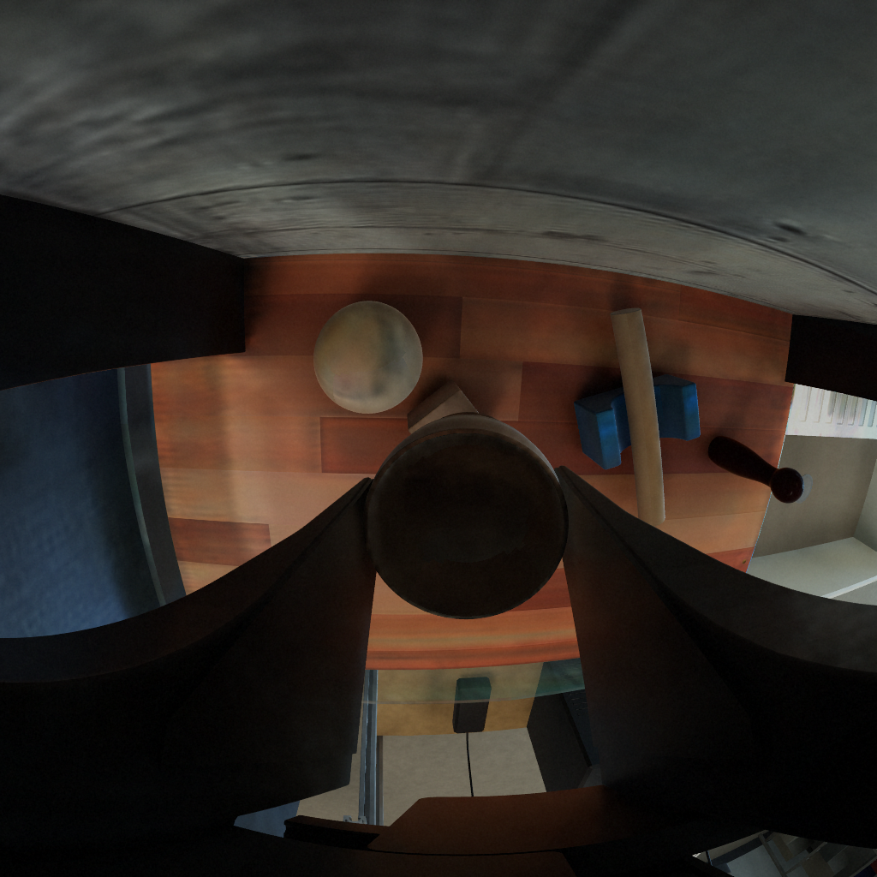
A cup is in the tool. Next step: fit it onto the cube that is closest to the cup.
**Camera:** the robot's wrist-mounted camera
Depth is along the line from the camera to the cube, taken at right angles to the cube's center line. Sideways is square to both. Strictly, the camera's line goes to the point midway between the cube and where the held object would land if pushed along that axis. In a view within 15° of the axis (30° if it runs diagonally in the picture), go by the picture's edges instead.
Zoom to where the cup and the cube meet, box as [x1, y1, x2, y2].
[290, 290, 610, 610]
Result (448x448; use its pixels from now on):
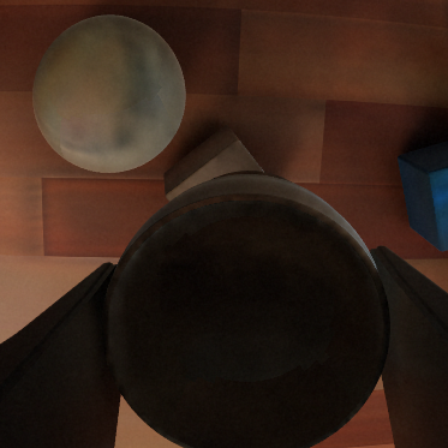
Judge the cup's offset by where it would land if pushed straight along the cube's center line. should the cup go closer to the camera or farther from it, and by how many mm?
closer to the camera, 1.4 mm
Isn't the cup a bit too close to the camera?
No
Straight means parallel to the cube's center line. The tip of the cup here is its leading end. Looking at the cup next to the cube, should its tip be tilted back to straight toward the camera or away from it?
Its tip should be tilted back toward the camera.
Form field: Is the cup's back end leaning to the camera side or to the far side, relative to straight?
The back end leans 9° to the camera side.
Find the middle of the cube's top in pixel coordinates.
(230, 203)
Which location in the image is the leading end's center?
(249, 252)
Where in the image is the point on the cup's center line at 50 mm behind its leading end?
(246, 323)
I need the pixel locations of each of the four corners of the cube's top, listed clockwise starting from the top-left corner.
(163, 195), (238, 138), (293, 212), (221, 265)
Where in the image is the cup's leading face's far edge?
(278, 325)
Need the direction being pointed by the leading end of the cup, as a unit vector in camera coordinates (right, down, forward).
[0.07, -0.17, 0.98]
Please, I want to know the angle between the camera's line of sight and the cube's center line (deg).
17 degrees
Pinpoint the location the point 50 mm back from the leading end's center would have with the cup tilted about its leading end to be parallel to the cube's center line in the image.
(290, 351)
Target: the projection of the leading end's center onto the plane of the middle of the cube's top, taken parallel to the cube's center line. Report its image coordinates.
(230, 208)
